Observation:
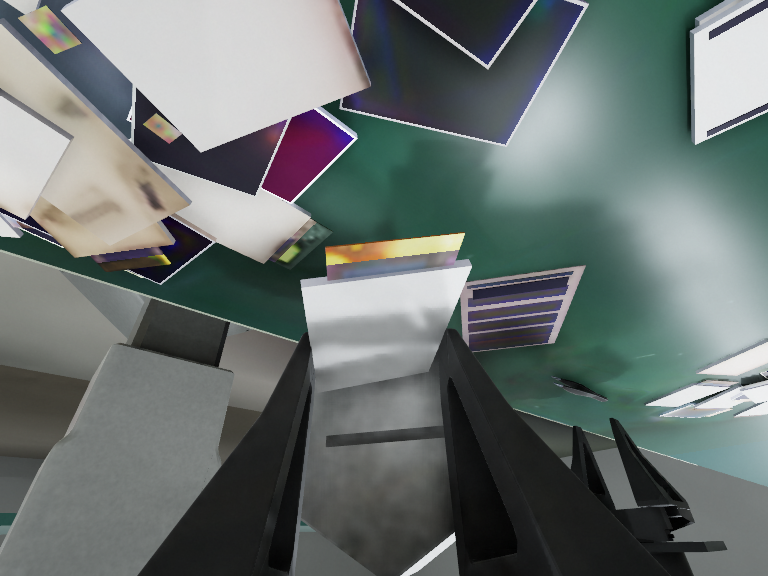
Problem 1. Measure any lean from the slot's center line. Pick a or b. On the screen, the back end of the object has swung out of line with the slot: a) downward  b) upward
b
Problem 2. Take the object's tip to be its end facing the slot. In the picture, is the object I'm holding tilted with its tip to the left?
Yes
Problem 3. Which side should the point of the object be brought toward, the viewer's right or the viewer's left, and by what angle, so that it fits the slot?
The viewer's right, 18°
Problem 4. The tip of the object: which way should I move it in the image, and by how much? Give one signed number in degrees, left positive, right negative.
-18°
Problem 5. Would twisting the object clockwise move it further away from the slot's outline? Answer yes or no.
No
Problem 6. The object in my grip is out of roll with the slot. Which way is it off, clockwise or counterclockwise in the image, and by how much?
Counterclockwise, by 12°.
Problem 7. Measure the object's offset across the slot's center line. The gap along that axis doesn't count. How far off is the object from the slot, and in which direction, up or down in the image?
19.8 mm up
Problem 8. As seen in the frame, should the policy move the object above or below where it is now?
Below
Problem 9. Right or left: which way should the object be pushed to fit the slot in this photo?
It should be pushed to the right.
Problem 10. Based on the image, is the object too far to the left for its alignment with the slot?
Yes
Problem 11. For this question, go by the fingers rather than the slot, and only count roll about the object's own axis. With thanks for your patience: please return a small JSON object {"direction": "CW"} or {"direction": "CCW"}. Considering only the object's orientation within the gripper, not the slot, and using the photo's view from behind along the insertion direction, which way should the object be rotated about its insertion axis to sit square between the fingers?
{"direction": "CW"}
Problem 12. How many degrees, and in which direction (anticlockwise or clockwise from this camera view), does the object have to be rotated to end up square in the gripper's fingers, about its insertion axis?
11°, clockwise
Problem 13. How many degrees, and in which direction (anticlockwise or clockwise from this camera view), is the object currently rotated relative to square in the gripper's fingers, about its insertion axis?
11°, anticlockwise
